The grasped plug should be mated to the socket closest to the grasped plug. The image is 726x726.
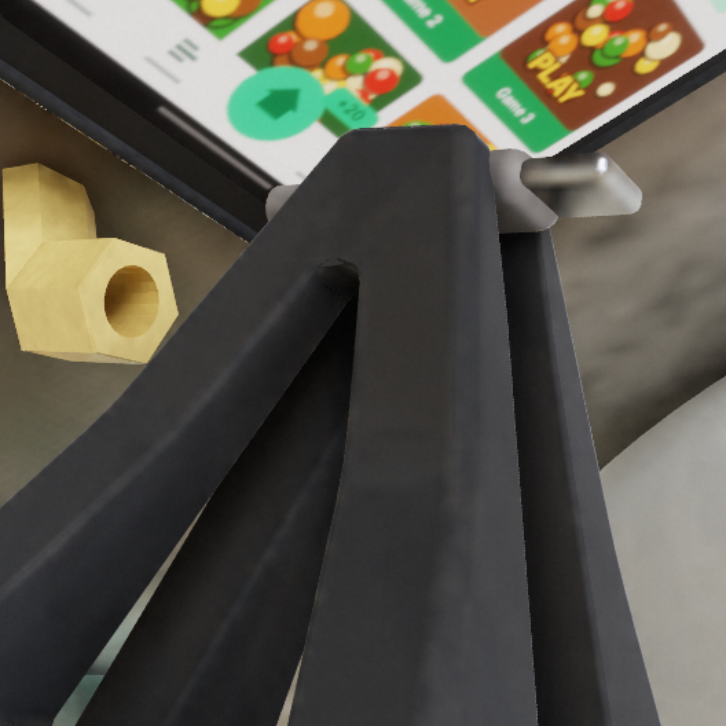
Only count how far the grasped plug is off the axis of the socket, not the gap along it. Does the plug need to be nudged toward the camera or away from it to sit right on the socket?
Away from it

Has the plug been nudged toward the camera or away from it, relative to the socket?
Toward it

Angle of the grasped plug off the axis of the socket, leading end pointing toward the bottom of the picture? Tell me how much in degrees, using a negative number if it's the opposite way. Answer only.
0

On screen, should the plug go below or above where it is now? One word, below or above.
below

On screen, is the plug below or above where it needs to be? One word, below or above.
above
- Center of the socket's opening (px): (132, 301)
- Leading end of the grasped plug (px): (281, 209)
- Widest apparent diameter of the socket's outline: 73 px
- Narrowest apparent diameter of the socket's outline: 55 px
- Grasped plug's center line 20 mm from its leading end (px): (448, 196)
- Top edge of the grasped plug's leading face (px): (280, 185)
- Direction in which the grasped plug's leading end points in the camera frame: [-0.77, 0.07, 0.63]

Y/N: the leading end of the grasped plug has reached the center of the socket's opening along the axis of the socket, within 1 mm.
No
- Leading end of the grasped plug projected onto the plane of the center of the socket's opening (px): (113, 221)
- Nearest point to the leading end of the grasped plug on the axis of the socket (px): (301, 300)
